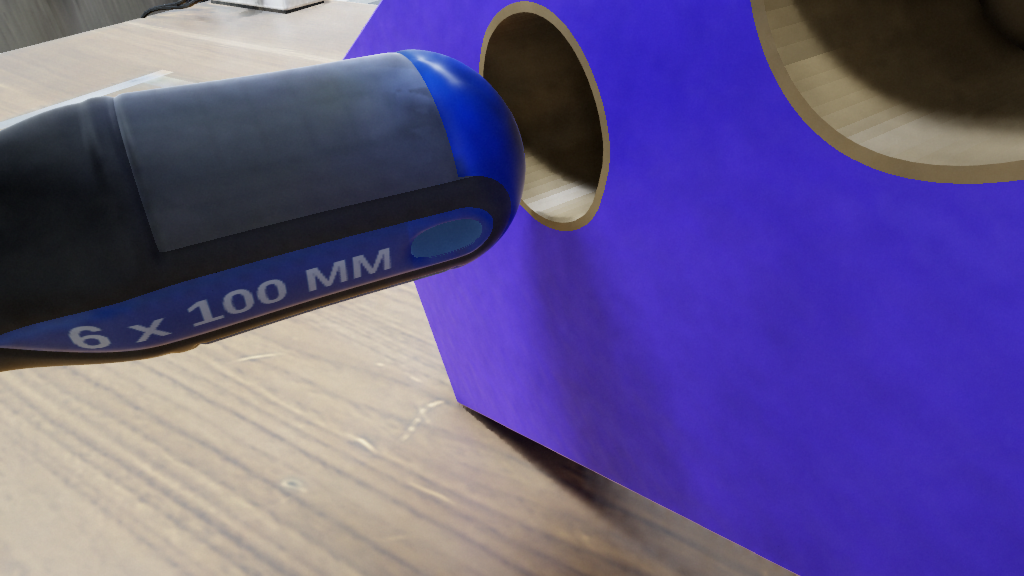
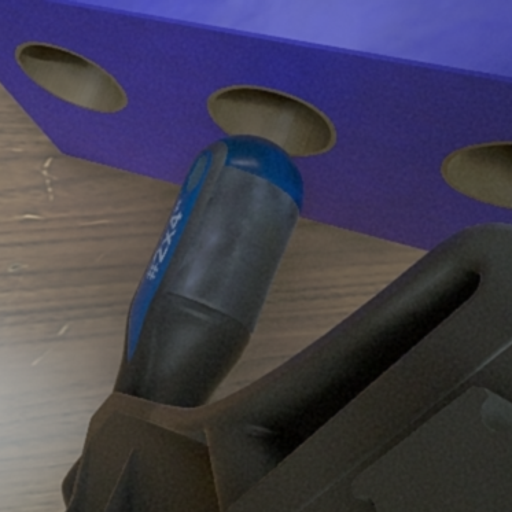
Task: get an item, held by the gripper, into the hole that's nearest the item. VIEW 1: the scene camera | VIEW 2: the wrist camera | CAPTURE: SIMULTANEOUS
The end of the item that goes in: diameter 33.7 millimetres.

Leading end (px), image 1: (506, 145)
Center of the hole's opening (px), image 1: (536, 124)
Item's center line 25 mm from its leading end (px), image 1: (360, 179)
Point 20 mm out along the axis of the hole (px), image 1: (430, 156)
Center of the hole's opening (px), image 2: (270, 123)
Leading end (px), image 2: (262, 147)
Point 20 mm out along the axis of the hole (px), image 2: (246, 187)
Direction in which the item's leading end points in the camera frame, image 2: [0.39, -0.91, 0.16]
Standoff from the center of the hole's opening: 6.6 mm
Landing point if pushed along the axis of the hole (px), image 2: (269, 126)
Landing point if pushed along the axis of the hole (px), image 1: (539, 135)
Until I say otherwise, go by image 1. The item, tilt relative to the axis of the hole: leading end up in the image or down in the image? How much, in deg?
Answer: 4 degrees down
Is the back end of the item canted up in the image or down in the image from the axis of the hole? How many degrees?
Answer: 4 degrees up
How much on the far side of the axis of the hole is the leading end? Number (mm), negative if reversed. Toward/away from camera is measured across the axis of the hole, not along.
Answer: 0.0
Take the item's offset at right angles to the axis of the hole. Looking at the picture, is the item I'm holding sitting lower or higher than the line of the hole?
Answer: lower
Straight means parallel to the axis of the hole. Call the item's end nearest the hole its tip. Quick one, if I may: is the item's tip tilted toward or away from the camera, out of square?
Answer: Toward
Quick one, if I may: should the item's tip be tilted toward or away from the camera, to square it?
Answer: Away
